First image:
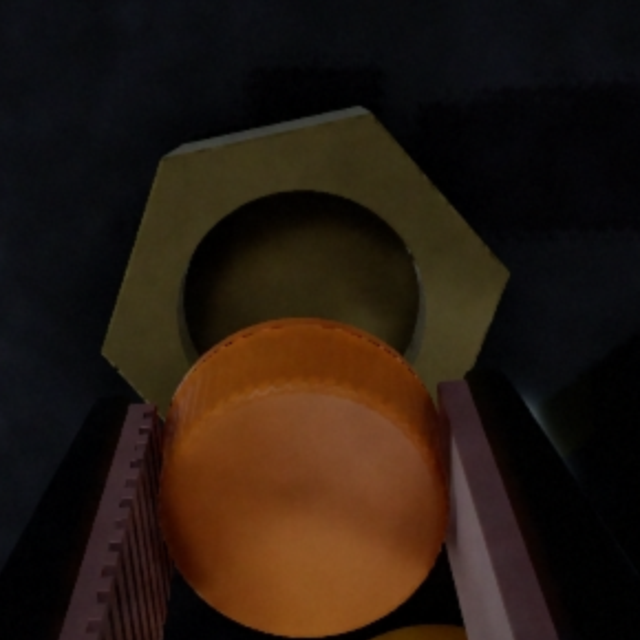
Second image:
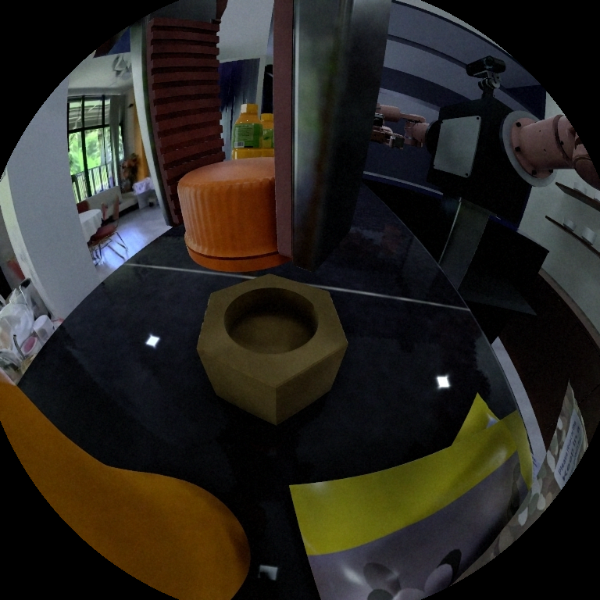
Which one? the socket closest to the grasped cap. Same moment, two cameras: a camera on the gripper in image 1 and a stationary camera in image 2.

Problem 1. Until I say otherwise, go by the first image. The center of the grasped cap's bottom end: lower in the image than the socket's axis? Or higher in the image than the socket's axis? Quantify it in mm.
Lower, 9.1 mm
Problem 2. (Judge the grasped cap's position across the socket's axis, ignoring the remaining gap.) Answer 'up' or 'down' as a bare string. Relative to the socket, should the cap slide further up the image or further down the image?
up
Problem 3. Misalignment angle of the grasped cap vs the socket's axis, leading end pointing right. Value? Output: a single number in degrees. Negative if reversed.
-1
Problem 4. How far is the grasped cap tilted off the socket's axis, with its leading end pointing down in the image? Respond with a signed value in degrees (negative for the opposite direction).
-6
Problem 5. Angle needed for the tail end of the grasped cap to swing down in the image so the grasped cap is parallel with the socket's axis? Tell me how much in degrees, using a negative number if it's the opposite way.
-6
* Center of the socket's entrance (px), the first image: x=300, y=314
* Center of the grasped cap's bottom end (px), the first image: x=301, y=449
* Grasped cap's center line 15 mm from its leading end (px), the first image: x=302, y=507
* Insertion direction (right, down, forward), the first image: [0.11, -0.24, 0.97]
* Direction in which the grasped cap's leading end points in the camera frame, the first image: [0.10, -0.34, 0.94]
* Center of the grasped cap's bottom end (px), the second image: x=250, y=234
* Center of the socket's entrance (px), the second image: x=271, y=315
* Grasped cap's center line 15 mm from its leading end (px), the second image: x=245, y=176
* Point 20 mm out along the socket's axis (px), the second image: x=271, y=268
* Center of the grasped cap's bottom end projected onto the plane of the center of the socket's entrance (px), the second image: x=255, y=329
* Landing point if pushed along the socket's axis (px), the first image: x=300, y=376
